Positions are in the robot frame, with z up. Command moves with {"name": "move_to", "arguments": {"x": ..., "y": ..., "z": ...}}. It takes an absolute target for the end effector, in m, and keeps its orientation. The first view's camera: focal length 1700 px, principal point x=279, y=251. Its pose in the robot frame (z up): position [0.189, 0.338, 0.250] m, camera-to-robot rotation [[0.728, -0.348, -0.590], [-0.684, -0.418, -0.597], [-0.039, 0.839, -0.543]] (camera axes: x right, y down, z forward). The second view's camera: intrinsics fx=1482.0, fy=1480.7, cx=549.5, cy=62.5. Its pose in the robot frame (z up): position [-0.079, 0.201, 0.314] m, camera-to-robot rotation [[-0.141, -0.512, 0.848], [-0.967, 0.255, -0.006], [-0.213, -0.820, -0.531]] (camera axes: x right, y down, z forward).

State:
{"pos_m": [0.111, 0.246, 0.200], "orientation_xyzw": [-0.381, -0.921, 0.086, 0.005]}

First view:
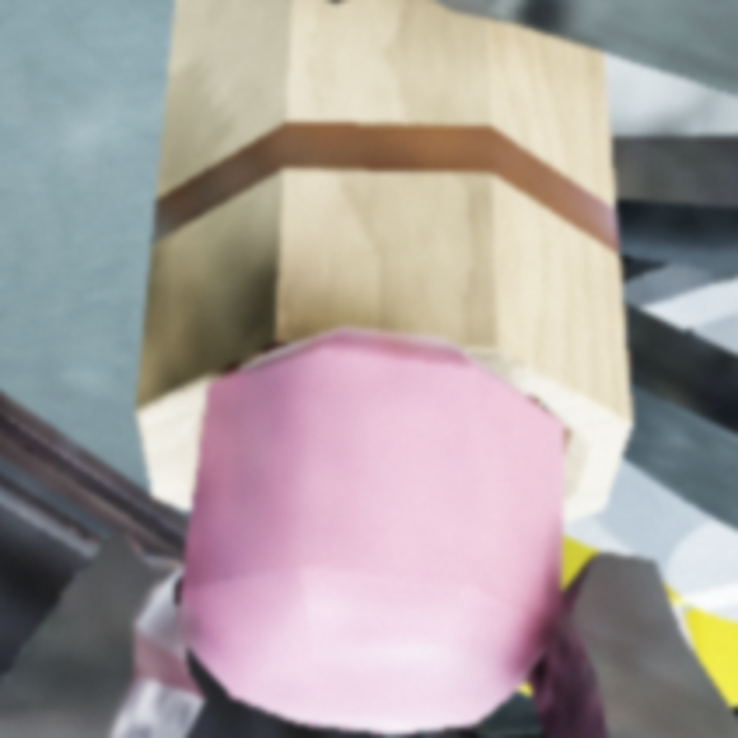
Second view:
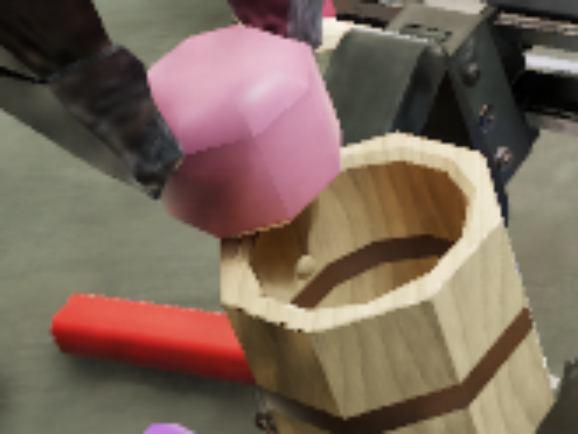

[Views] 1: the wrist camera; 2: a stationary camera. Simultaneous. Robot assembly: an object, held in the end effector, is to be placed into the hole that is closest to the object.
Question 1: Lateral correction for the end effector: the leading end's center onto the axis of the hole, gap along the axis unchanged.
{"name": "move_to", "arguments": {"x": 0.099, "y": 0.232, "z": 0.200}}

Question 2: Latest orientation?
[-0.381, -0.921, 0.086, 0.005]
